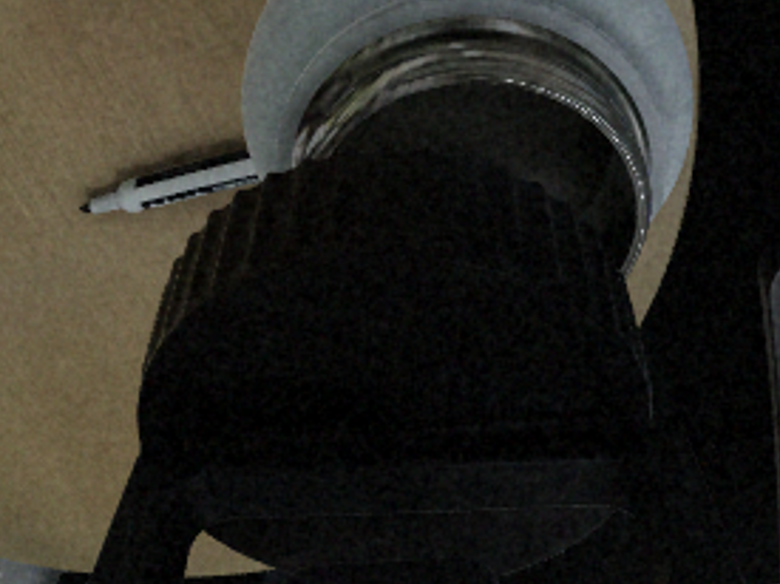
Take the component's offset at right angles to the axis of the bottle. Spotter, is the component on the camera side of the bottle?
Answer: No

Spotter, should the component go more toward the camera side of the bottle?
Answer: Yes

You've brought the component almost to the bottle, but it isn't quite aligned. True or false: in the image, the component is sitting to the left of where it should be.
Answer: True

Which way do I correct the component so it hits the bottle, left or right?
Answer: right

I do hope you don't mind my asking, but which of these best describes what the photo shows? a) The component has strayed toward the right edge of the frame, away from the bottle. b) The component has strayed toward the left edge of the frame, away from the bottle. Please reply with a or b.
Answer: b
